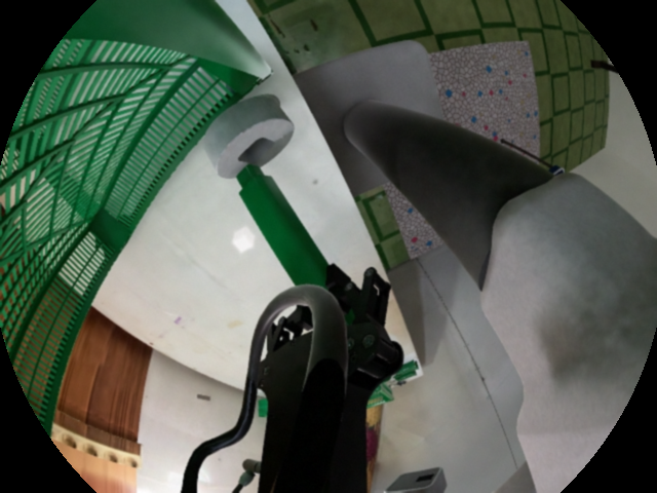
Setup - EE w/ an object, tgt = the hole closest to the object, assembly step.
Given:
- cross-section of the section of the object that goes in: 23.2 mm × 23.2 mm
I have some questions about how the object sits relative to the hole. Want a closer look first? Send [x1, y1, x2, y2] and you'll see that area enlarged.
[210, 110, 350, 250]
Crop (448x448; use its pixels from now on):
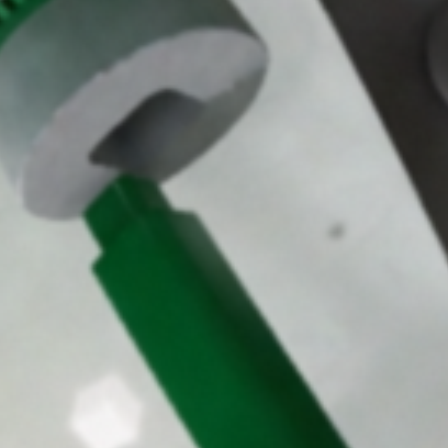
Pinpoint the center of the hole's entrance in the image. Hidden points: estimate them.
(148, 131)
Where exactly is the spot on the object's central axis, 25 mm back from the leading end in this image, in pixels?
(168, 279)
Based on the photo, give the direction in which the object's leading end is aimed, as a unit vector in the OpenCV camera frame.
[-0.55, -0.84, 0.03]
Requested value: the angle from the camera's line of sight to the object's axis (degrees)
62 degrees
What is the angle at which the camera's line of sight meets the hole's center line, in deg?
64 degrees
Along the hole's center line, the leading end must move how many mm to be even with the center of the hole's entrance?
2.0 mm
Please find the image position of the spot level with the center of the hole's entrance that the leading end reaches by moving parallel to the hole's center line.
(114, 191)
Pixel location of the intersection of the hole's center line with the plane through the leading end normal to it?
(152, 138)
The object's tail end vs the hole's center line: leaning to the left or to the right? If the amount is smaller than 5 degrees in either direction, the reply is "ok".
ok
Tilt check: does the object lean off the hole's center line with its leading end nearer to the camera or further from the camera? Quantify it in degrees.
further, 5 degrees
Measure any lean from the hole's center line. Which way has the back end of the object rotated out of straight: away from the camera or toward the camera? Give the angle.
Toward the camera, 5°
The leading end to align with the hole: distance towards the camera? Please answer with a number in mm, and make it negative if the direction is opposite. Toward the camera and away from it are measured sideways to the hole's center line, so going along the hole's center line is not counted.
17.3
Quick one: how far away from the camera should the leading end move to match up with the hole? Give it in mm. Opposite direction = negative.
-17.3
